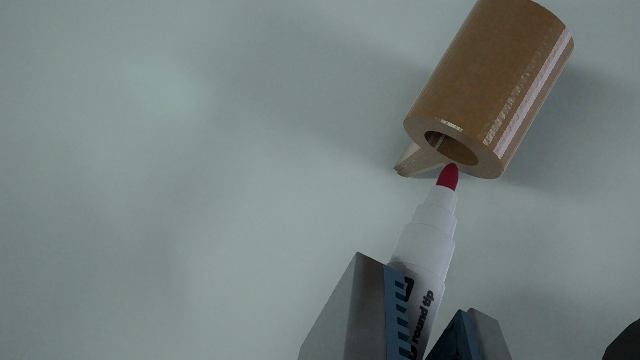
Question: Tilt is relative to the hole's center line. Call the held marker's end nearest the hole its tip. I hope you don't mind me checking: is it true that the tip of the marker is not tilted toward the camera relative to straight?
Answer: Yes
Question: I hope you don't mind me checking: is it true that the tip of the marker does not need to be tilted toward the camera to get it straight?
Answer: No
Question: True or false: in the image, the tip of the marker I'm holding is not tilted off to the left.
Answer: False
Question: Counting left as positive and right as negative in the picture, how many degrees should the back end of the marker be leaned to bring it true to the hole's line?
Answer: 10°
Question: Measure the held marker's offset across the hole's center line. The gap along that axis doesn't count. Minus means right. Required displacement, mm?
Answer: 2.1 mm
